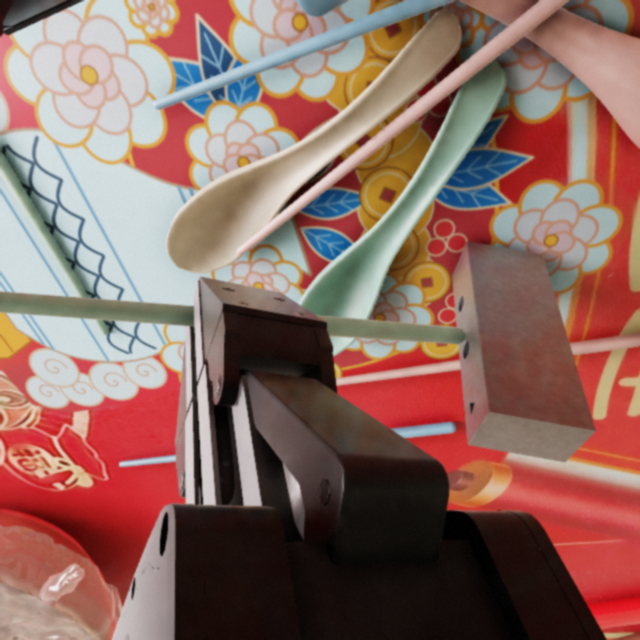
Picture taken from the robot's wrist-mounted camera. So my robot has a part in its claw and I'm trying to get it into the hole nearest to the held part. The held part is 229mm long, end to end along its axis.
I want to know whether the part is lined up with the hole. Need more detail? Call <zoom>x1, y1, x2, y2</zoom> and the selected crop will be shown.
<zoom>390, 280, 490, 380</zoom>
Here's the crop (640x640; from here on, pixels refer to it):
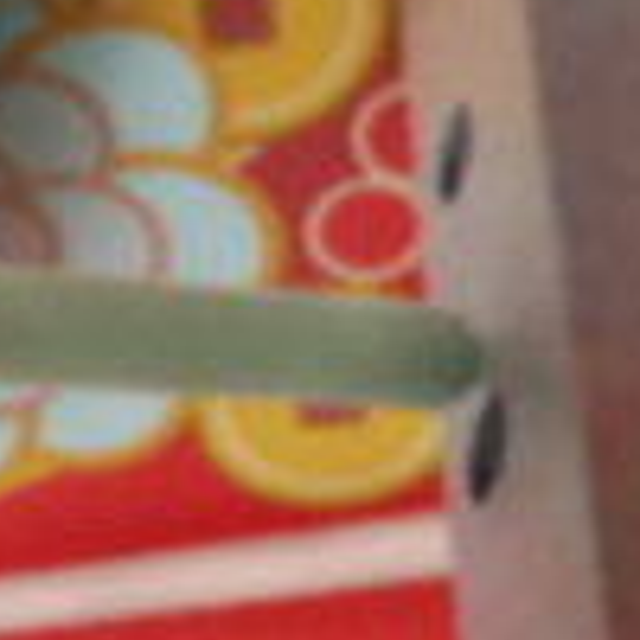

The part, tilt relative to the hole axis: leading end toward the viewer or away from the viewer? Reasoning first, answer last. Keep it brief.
If it were straight, the part would be seen about 74° from end-on
It's seen about 44° from end-on
Its back end leans 74 - 44 = 30° toward the viewer, so its leading end points away from the viewer
Final answer: away

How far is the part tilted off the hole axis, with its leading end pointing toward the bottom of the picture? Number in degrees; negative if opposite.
-5

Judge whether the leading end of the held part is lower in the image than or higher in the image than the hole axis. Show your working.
Leading end at [463, 359], hole at [486, 451]
Gap along the axis ≈ 2.6 mm
Pushed straight in, it lands at [504, 367]
Its miss has a component of 85.9 px toward the top of the picture
Scale that way ≈ 16.0 px/mm
Offset = 85.9 / 16.0 = 5.4 mm
Final answer: higher

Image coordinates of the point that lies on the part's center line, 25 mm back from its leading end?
[155, 336]

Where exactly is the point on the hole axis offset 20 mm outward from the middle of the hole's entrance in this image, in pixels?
[172, 394]

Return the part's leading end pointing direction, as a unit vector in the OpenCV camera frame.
[0.86, 0.07, 0.50]

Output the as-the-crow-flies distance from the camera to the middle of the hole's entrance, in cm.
21.0 cm

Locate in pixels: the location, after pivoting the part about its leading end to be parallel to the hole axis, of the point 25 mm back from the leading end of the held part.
[69, 288]
